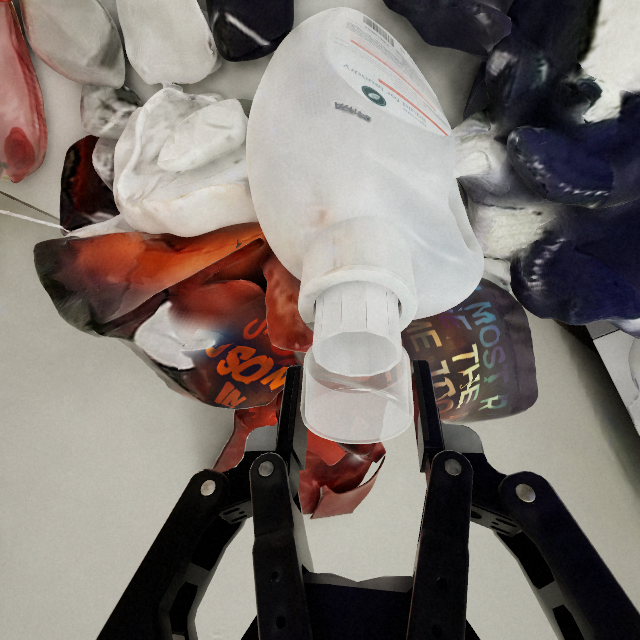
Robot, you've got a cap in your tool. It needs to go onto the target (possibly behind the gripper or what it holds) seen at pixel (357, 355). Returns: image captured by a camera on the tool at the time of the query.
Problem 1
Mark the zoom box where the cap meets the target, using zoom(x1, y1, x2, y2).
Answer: zoom(260, 270, 440, 450)
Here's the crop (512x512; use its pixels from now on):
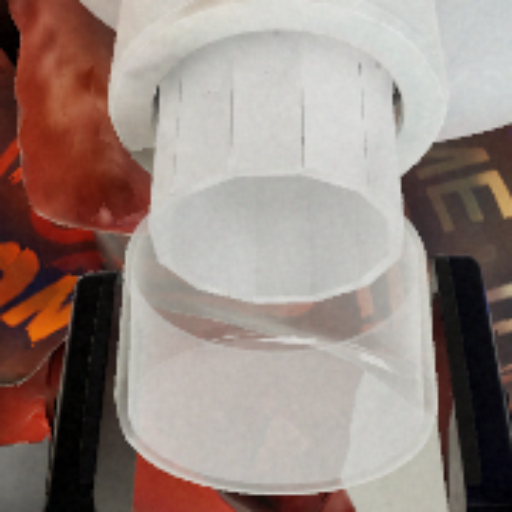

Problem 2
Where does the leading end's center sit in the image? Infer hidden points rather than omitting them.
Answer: (273, 271)

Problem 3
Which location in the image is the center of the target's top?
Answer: (276, 242)

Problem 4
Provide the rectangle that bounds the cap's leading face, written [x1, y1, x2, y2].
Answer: [125, 170, 424, 353]

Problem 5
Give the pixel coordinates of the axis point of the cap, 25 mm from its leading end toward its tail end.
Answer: (275, 419)

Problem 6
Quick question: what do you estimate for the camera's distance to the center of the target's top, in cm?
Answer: 15.8 cm

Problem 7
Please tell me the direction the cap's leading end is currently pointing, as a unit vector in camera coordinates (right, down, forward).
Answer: [0.06, -0.72, 0.69]

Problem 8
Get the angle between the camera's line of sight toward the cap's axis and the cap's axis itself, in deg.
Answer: 53°

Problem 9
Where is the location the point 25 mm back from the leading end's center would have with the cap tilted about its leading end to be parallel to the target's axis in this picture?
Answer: (272, 428)

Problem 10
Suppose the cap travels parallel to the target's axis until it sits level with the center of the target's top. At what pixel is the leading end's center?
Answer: (273, 243)

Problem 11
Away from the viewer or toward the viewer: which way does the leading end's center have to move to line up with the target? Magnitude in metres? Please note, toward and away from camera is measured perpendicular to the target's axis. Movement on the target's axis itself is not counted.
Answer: toward, 0.0003 m

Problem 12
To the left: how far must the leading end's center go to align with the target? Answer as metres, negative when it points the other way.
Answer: -0.0004

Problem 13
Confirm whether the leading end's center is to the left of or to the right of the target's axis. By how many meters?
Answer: left, 0.0004 m

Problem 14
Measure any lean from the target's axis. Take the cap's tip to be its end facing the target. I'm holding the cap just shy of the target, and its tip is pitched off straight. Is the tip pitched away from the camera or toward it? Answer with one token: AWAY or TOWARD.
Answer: AWAY

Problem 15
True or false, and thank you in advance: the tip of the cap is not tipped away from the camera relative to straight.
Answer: False
